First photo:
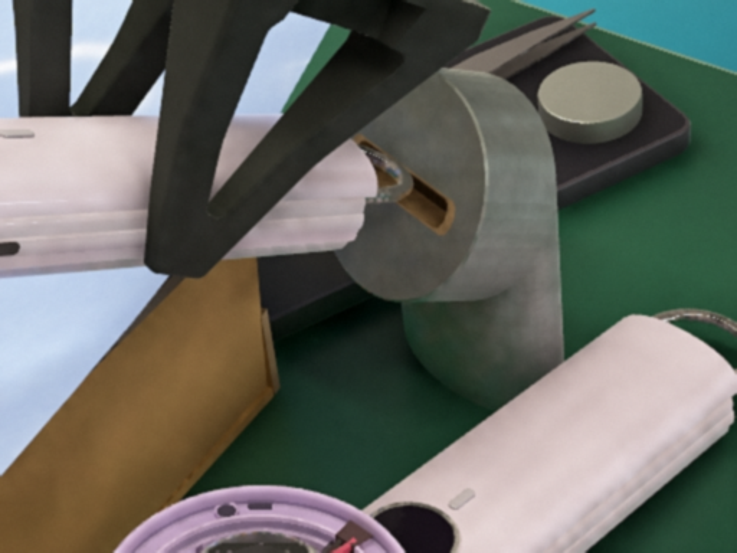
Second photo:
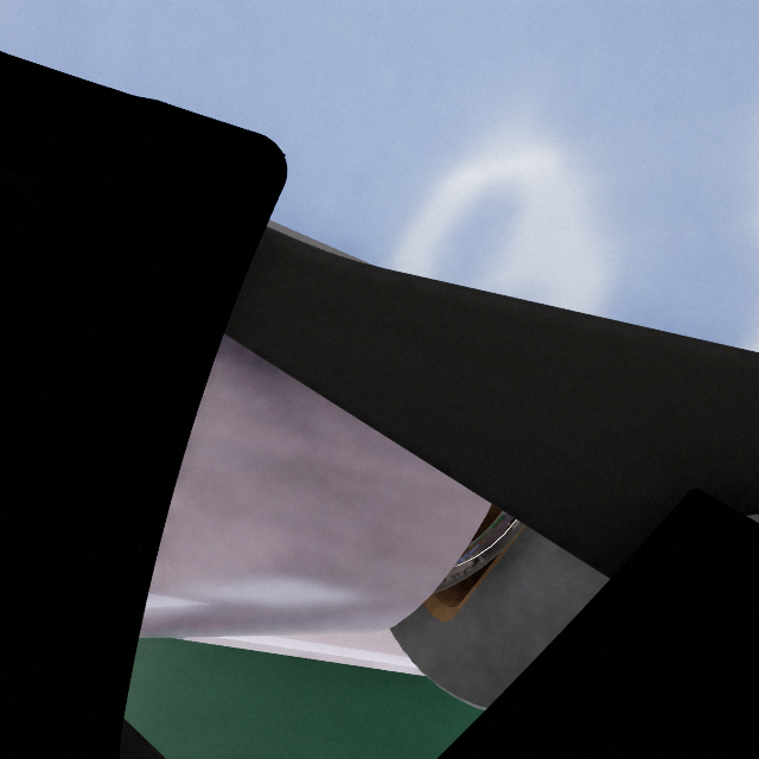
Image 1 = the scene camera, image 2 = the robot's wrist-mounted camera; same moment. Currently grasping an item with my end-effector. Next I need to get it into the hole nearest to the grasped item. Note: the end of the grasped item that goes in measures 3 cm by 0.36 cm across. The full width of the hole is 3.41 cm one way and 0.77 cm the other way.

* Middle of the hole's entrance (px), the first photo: [398, 183]
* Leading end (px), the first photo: [396, 166]
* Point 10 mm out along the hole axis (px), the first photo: [368, 182]
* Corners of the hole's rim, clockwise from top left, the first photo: [360, 137], [450, 202], [439, 232], [350, 165]
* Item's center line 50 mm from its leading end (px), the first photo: [232, 173]
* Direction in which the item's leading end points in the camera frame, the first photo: [0.72, -0.08, 0.69]
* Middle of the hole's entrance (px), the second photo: [501, 511]
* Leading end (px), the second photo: [522, 516]
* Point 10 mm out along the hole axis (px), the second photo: [461, 506]
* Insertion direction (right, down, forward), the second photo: [0.66, 0.19, 0.73]
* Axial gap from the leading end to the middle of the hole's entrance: 0.1 cm
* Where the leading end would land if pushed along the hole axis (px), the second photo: [525, 517]
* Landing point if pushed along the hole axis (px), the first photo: [398, 166]
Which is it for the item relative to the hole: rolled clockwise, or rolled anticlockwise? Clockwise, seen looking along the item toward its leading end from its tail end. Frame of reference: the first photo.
Anticlockwise
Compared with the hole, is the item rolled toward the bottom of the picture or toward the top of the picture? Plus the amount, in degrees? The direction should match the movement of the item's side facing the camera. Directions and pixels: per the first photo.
Up, 2.0°
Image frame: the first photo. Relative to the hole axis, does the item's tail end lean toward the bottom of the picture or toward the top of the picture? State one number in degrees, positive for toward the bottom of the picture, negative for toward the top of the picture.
4.0
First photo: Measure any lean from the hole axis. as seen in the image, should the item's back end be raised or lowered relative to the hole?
it should be raised.
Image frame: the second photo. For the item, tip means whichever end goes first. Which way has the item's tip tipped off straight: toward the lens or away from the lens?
Toward the lens, by 4.0°.
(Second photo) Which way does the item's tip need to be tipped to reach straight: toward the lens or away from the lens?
Away from the lens, by 4.0°.
